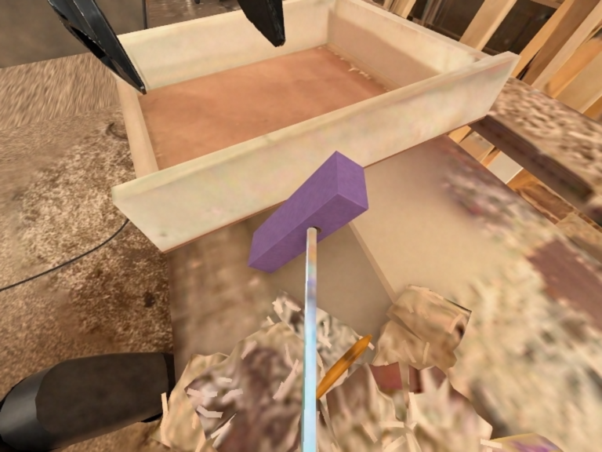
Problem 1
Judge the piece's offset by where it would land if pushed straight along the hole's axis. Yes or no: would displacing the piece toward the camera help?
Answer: No
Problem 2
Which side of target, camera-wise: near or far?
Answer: Near.
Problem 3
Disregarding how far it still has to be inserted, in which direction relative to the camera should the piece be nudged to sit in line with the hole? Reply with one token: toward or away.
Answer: away
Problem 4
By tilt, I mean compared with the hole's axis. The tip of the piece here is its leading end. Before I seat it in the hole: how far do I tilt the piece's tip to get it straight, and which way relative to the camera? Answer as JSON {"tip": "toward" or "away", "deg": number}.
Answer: {"tip": "toward", "deg": 8}
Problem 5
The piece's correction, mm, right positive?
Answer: 1.9 mm
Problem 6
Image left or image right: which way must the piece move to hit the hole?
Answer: Image right
